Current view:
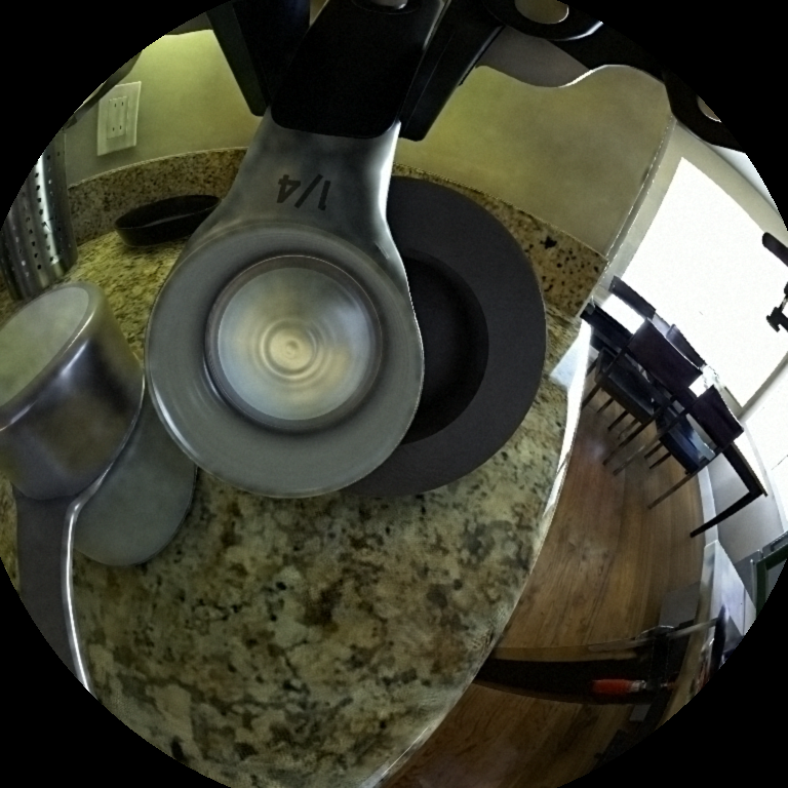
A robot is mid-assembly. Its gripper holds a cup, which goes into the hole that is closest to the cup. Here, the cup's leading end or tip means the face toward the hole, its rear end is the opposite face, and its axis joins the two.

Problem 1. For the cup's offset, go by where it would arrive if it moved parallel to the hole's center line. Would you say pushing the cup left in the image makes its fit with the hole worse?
Yes
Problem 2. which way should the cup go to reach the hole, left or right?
right
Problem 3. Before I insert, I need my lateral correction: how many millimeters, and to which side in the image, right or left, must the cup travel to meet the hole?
26.9 mm, right
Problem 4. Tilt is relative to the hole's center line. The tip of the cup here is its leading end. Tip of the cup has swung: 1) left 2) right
1
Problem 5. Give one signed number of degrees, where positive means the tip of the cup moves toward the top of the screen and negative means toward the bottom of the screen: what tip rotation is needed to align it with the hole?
-4
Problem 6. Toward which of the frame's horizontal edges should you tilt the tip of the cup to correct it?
Toward the bottom edge
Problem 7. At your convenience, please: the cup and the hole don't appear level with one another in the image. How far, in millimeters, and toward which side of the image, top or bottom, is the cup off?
Toward the top, 3.8 mm
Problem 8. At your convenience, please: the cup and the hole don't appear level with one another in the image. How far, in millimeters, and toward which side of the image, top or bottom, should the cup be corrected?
Toward the bottom, 3.8 mm
